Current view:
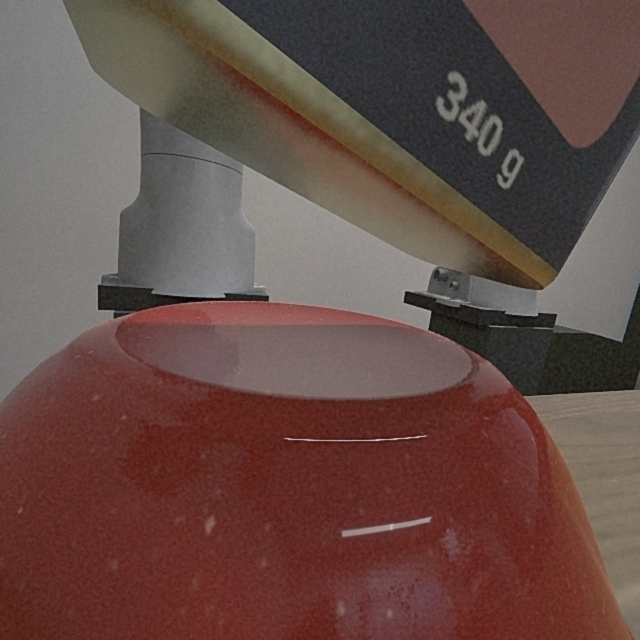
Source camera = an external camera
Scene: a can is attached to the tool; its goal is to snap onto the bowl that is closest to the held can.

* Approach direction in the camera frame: [-0.11, 0.98, 0.19]
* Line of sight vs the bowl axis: 77.1 degrees
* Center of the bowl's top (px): [302, 329]
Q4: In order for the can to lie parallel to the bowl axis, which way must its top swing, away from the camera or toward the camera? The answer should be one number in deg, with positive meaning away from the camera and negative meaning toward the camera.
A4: -1.5
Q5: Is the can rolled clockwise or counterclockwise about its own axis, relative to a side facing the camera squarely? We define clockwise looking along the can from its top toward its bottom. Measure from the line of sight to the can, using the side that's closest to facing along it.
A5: Counterclockwise
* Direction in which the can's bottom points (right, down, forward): [-0.39, 0.91, 0.16]
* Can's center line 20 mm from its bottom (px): [391, 102]
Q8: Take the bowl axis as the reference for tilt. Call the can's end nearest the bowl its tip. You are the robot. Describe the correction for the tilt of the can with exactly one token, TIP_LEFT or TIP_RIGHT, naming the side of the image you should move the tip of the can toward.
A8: TIP_RIGHT
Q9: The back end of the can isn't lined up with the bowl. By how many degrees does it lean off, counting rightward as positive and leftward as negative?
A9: +16.8°
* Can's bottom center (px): [349, 203]
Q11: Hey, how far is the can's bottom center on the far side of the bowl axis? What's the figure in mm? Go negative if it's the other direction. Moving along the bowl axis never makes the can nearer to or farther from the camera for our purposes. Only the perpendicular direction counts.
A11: -13.9
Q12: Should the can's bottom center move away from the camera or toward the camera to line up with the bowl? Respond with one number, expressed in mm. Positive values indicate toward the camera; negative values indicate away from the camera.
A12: -13.9
